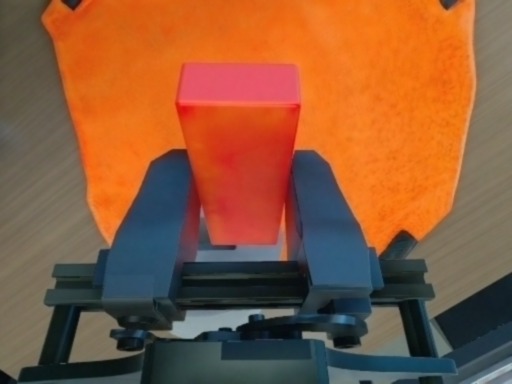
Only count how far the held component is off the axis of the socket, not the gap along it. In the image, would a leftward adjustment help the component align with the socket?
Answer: Yes
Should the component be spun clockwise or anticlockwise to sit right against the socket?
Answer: anticlockwise
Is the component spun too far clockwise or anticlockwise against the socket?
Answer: clockwise
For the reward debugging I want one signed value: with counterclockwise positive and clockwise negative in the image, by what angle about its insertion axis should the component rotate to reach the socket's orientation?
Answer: 4°
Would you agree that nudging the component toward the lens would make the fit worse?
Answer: Yes
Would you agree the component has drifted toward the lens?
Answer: Yes
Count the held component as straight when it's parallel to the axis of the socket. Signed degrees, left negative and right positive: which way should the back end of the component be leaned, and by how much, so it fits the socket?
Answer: +4°
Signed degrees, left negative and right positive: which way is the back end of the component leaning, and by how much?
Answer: -4°
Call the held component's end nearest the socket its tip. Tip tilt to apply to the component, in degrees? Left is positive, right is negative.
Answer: +4°
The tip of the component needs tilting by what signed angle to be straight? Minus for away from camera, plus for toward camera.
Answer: +4°
